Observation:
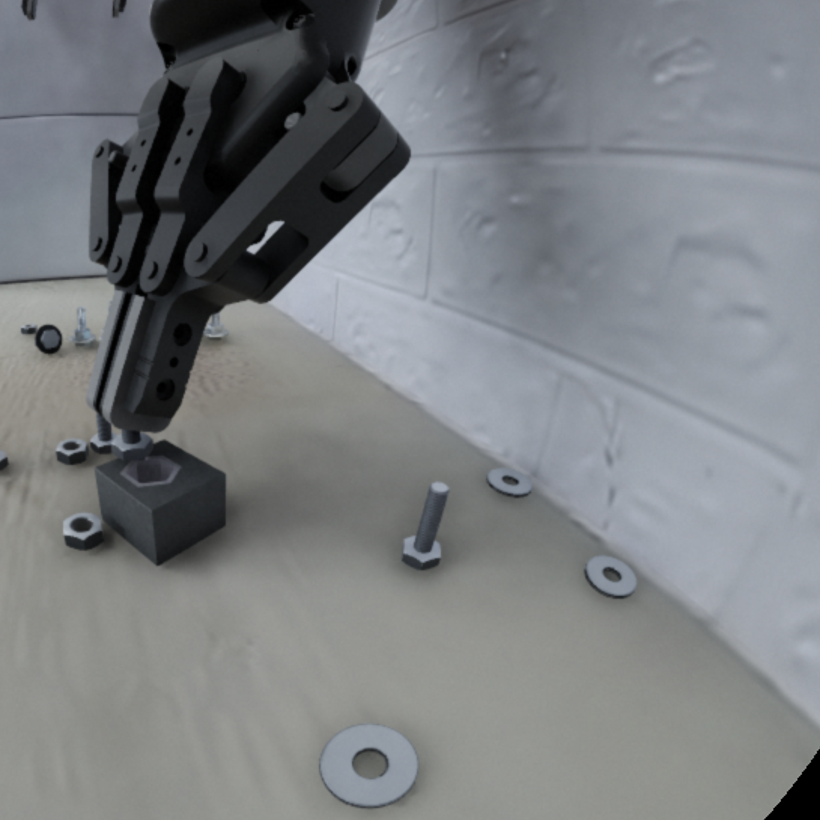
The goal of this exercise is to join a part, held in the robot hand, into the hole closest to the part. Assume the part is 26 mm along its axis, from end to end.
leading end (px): (132, 451)
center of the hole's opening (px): (150, 470)
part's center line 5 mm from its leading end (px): (131, 437)
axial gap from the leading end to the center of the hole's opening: 1.7 mm
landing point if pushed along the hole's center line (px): (133, 456)
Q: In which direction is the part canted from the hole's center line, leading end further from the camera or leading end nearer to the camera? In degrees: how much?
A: nearer, 1°
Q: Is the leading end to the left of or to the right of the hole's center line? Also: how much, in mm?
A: left, 5.1 mm
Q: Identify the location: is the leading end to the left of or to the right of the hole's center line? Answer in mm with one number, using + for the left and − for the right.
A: 5.1
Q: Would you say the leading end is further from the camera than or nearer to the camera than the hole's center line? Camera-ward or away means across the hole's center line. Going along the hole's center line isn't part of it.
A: further
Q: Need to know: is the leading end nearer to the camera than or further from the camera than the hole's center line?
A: further
